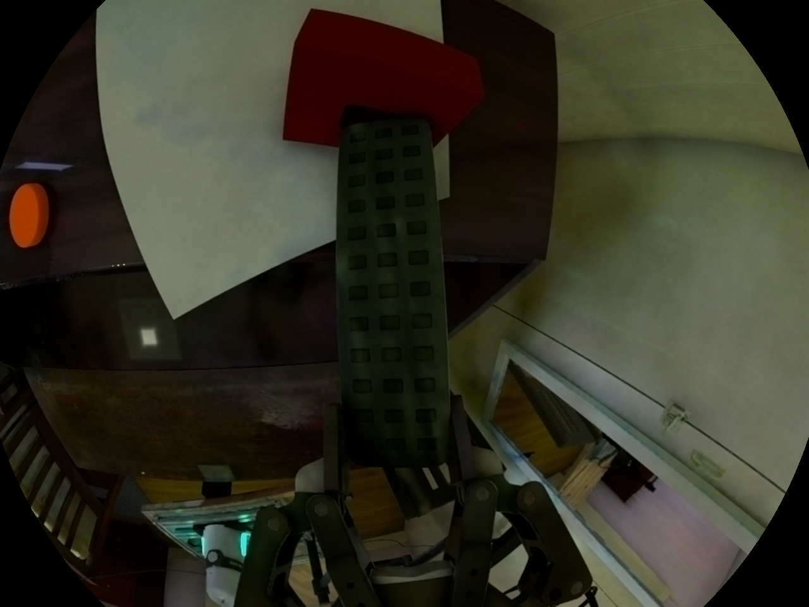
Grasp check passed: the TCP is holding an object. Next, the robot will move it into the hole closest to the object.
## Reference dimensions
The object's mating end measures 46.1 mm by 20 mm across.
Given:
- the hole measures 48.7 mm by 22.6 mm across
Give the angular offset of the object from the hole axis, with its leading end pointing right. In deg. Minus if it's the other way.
-4

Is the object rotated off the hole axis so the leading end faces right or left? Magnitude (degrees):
left, 4°

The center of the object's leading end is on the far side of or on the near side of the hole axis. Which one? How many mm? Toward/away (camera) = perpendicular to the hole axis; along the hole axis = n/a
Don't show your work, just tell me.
0 mm

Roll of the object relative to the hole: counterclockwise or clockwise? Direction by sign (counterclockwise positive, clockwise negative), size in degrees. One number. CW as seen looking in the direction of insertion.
30

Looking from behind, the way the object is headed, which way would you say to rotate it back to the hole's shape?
Clockwise.

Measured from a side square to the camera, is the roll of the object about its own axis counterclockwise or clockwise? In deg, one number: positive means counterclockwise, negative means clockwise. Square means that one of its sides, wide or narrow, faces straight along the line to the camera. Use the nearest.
9

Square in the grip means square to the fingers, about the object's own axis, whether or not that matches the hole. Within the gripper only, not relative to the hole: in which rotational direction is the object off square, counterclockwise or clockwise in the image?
Counterclockwise

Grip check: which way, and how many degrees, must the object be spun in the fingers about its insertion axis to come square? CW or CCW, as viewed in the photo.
CW 11°

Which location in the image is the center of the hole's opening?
(385, 125)

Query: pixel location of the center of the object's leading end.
(386, 128)

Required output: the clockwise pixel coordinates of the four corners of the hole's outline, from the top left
(346, 102), (436, 125), (418, 146), (336, 128)

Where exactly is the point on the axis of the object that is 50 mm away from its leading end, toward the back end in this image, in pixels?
(388, 212)

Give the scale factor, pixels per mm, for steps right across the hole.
1.9

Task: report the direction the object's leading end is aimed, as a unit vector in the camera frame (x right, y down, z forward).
[-0.04, -1.00, 0.08]

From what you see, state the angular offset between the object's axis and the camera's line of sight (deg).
51°

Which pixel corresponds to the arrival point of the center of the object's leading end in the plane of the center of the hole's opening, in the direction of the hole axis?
(386, 125)

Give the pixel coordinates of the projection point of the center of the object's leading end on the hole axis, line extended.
(385, 129)
